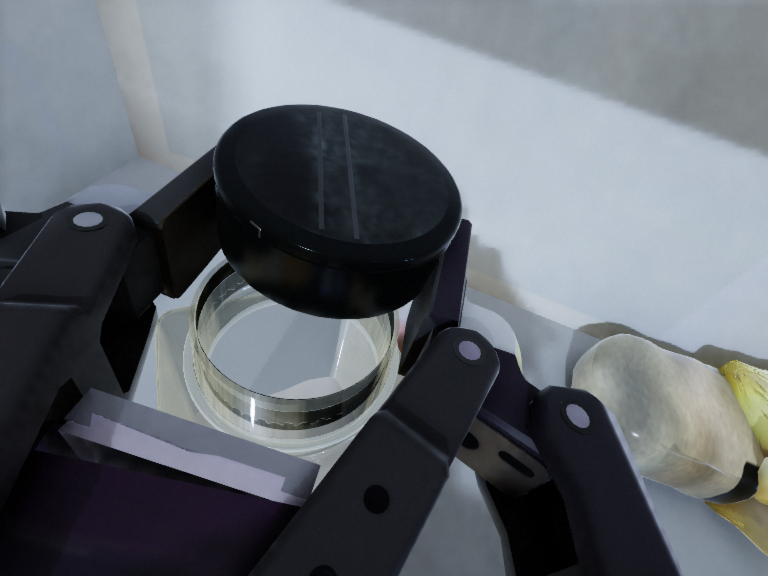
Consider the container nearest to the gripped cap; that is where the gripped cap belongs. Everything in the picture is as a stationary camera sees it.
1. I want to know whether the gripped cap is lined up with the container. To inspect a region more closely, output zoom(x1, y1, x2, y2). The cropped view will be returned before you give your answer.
zoom(110, 110, 490, 490)
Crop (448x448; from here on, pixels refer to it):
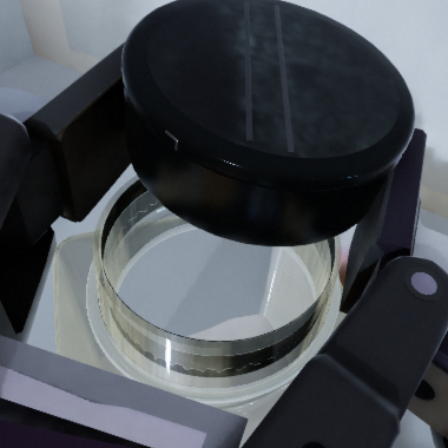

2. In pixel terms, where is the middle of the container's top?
(225, 234)

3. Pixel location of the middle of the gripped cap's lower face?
(263, 143)

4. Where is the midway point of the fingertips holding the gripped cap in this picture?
(280, 111)

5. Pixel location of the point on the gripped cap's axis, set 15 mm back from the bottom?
(276, 87)

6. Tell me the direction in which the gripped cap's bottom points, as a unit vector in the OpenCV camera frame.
[-0.27, 0.62, 0.74]

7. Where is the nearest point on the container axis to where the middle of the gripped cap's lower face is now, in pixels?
(227, 205)

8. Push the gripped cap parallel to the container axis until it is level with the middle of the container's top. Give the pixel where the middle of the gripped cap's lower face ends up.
(259, 172)

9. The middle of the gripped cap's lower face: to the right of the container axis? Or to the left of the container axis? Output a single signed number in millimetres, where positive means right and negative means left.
5.5

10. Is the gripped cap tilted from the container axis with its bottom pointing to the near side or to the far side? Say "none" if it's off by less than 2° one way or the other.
none

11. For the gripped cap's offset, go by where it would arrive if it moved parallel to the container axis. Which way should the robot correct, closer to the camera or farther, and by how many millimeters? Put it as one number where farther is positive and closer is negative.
-18.7 mm

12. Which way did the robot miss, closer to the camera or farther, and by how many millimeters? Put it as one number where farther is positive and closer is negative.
+18.7 mm

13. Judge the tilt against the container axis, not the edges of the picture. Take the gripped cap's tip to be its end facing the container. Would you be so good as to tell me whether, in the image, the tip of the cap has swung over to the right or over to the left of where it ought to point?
It has swung 3.6° over to the left.

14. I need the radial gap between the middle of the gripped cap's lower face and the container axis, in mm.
19.5 mm
